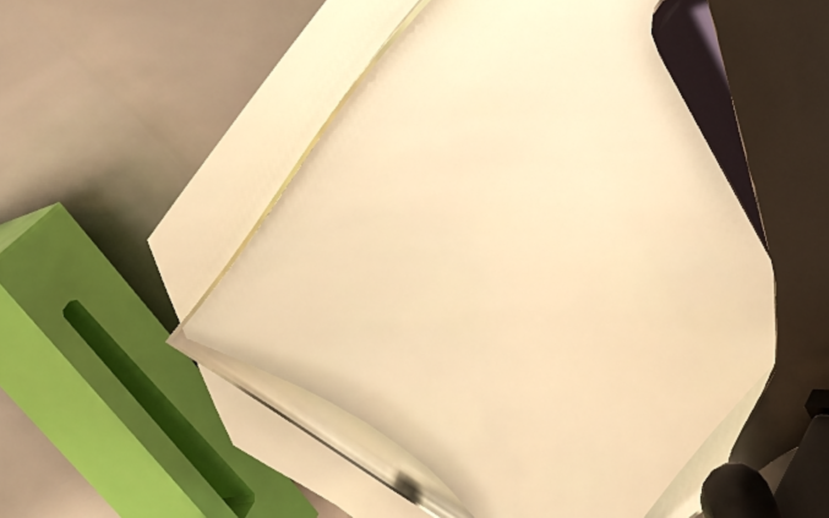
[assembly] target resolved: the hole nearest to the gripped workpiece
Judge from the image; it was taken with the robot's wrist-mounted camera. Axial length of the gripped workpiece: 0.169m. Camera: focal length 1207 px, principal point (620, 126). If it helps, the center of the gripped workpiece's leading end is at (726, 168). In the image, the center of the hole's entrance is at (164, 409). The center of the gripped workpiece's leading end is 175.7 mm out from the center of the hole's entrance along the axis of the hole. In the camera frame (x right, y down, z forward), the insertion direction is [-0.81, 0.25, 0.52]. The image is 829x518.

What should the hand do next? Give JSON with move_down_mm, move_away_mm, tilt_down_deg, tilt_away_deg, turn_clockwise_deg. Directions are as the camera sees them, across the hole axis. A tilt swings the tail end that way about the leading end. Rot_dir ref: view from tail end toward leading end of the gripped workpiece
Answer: {"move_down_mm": 22.7, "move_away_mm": -1.2, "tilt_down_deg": 1, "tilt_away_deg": -3, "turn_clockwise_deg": 0}
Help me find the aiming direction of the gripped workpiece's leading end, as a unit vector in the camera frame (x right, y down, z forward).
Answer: [-0.84, 0.26, 0.47]
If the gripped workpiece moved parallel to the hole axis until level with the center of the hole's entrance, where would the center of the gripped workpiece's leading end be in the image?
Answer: (151, 323)
